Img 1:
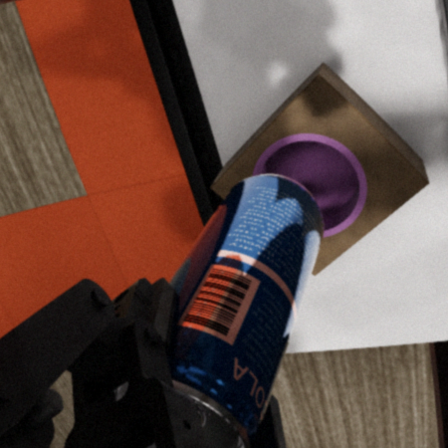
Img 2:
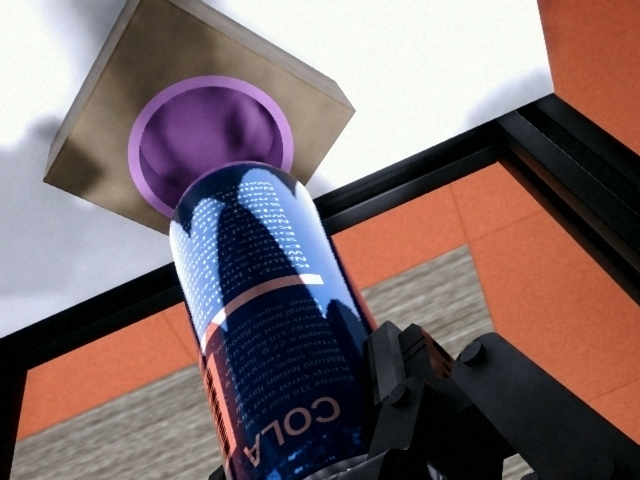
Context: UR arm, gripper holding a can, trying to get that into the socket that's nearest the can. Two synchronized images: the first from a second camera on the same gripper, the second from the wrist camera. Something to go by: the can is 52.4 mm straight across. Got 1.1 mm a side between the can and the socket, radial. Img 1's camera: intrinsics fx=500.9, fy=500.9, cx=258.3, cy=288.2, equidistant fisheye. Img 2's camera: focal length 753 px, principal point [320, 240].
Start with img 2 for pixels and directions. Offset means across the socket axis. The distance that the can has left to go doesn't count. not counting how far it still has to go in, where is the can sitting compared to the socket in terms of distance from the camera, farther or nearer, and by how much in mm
farther, 14.4 mm

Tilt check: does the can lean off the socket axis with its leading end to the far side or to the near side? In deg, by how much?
near side, 6 degrees

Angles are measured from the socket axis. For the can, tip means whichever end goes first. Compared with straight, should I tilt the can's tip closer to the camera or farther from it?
Farther from the camera.

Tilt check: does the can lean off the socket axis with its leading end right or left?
left

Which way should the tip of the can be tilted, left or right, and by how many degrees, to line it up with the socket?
Right, 4 degrees

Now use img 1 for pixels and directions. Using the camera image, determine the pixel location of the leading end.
[275, 214]

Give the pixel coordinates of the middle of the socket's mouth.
[308, 188]

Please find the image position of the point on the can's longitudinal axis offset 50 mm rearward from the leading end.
[247, 273]

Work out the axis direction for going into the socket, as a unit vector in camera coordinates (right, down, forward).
[0.18, -0.58, 0.79]

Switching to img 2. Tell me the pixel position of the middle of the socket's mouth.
[212, 155]

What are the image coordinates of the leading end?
[238, 215]

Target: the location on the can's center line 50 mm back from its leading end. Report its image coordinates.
[271, 302]

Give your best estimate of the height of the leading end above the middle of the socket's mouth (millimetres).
24.2 mm

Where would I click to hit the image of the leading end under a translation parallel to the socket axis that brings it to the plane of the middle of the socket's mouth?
[231, 185]

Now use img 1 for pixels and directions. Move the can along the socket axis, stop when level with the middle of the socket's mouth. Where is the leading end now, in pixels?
[282, 193]
